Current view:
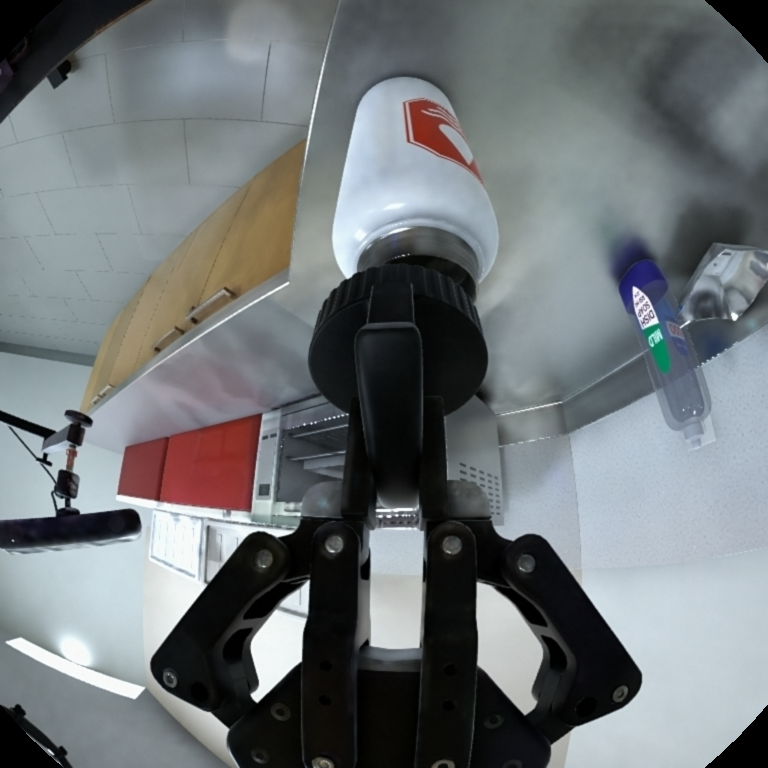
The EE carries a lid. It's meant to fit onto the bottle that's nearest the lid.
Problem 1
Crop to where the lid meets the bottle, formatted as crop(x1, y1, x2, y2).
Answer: crop(150, 130, 590, 570)
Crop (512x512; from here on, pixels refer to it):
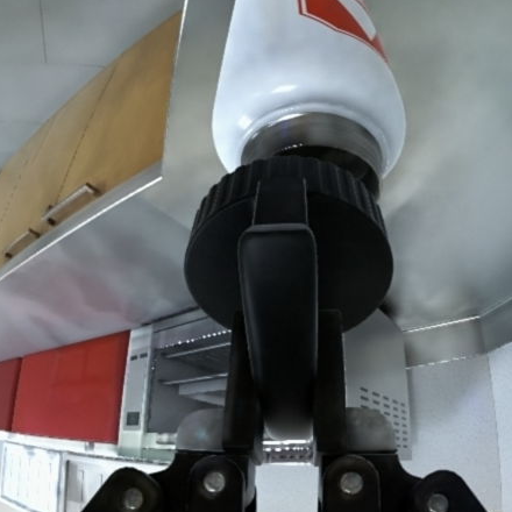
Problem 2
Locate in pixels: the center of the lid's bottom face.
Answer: (288,240)
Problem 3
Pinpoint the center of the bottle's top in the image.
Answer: (313,194)
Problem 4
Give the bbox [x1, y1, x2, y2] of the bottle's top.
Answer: [244, 143, 384, 232]
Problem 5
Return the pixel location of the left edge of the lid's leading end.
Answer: (195,245)
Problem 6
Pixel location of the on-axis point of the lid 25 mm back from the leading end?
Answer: (288,290)
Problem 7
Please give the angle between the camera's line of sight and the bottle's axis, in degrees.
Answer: 51
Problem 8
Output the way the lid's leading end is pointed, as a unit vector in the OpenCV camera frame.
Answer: [0.03, -0.72, 0.69]
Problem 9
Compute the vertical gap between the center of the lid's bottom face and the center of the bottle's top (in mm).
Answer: 26.6
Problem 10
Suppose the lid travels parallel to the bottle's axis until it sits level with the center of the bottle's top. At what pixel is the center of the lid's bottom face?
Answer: (288,185)
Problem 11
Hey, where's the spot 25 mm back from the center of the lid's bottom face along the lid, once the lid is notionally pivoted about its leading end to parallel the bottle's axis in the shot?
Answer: (289,304)
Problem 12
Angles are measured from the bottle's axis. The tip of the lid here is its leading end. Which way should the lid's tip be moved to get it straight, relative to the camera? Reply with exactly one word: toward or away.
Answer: toward
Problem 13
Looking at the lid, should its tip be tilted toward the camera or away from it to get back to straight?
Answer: toward
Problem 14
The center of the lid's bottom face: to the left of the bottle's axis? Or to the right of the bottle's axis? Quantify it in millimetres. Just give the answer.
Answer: 10.0 mm left
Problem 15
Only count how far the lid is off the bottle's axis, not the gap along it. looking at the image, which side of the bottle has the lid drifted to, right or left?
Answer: left
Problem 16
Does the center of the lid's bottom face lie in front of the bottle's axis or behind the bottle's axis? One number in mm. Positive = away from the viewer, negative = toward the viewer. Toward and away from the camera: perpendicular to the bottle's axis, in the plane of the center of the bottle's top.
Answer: -6.2
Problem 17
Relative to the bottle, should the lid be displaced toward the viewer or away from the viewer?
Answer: Away from the viewer
